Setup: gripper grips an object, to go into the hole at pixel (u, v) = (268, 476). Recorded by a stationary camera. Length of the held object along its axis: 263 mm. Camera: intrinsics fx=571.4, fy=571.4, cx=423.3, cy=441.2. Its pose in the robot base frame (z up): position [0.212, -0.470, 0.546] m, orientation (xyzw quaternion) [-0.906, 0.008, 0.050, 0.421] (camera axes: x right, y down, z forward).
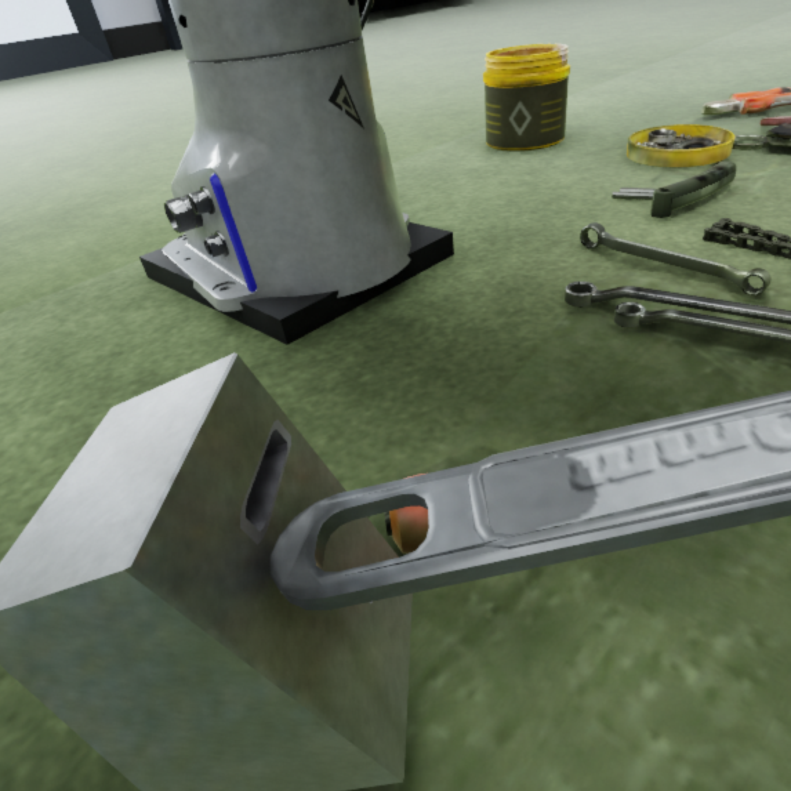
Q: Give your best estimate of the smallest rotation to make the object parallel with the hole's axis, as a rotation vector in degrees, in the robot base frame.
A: [0, -7, -1]
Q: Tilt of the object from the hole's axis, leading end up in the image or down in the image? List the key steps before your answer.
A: Leading end at [275, 560]
50 mm back along its center line: [540, 503]
If it were straight, that would be at [531, 482]
The difference has a component of 25.9 px down in the image
At about 6.11 px/mm, that's 25.9 / 6.11 = 4.2 mm
Its back end leans asin(4.2 / 50) = 5° that way, so its leading end points up in the image
Answer: Up
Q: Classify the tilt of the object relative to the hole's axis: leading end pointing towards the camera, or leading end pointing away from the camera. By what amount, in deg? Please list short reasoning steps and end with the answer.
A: If it were straight, the object would be seen about 56° from end-on
It's seen about 61° from end-on
Its back end leans 61 - 56 = 5° away from the camera, so its leading end points towards the camera
Answer: Towards, 5°
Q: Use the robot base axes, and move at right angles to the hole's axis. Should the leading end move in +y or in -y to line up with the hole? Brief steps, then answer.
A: Move down in the image ≈ -15.8 mm, along [0.26, -0.64, -0.73]
Move away from the camera ≈ 7.4 mm, along [0.22, 0.77, -0.60]
y: -15.8 × -0.64 + 7.4 × 0.77 = 15.8 mm
Answer: +y
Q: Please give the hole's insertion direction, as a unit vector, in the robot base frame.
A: [-0.94, 0.00, -0.34]
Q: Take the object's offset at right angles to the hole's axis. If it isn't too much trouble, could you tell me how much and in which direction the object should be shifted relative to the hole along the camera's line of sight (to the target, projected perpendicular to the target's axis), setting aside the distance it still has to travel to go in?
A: 7.4 mm away from the camera
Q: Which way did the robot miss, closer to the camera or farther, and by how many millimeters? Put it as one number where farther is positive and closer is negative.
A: -7.4 mm
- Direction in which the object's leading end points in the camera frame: [-0.95, 0.23, 0.21]
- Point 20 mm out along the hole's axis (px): [354, 445]
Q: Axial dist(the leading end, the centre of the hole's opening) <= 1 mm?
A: Yes
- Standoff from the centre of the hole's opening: 0.7 mm
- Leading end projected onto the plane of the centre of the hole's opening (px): [272, 561]
